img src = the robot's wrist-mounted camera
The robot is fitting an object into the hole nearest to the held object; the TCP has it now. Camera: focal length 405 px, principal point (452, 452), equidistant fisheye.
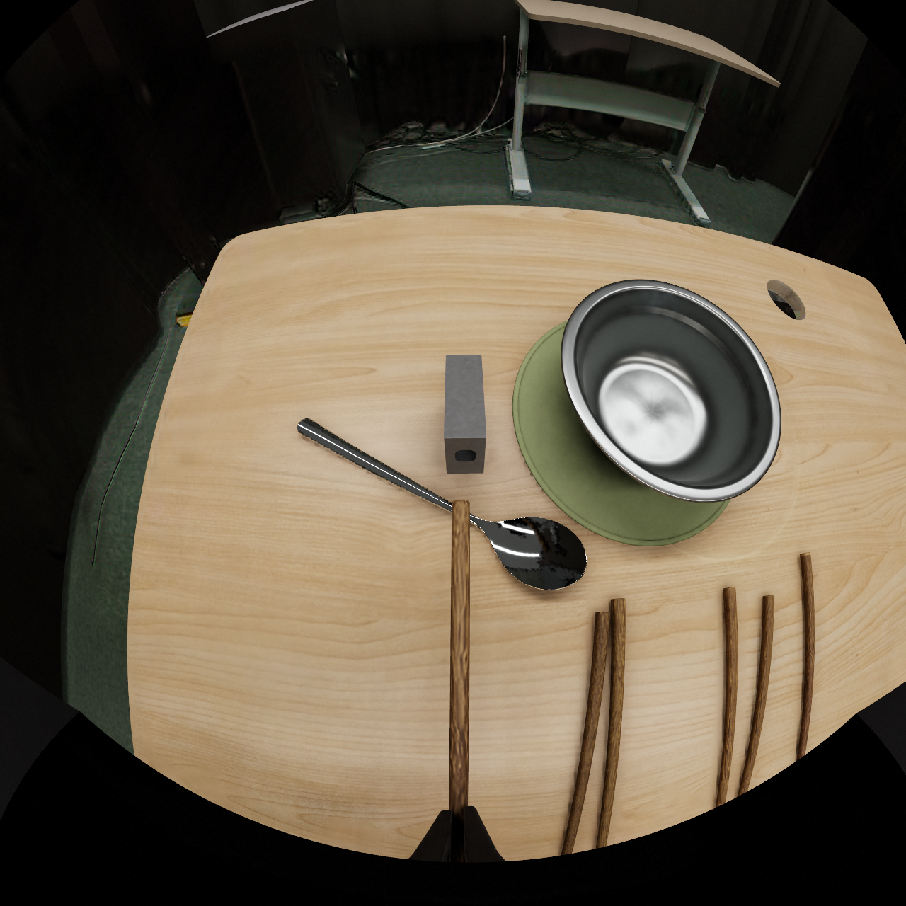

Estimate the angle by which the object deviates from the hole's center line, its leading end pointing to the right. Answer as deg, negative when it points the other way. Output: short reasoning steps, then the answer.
Leading end at (460, 502)
50 mm back along its center line: (460, 624)
If it were straight, that would be at (461, 624)
The difference has a component of 1.0 px to the left
At about 2.78 px/mm, that's 1.0 / 2.78 = 0.4 mm
Its back end leans asin(0.4 / 50) = 0° that way
=> 0
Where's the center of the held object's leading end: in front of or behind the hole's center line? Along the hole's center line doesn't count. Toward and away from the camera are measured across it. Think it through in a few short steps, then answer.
Leading end at (460, 502), hole at (465, 456)
Gap along the axis ≈ 25.7 mm
Pushed straight in, it lands at (460, 451)
Its miss has a component of 5.0 px toward the viewer
Scale that way ≈ 1.26 px/mm
Offset = 5.0 / 1.26 = 4.0 mm
=> in front
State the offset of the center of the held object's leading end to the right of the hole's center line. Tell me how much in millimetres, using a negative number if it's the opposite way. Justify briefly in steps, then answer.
Leading end at (460, 502), hole at (465, 456)
Gap along the axis ≈ 25.7 mm
Pushed straight in, it lands at (460, 451)
Its miss has a component of 4.8 px to the left
Scale that way ≈ 2.24 px/mm
Offset = 4.8 / 2.24 = 2.1 mm
=> -2.1
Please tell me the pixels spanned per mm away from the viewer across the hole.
1.2
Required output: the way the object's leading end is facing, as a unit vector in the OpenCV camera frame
[0.01, -0.82, 0.57]
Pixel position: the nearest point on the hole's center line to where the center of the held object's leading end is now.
(466, 507)
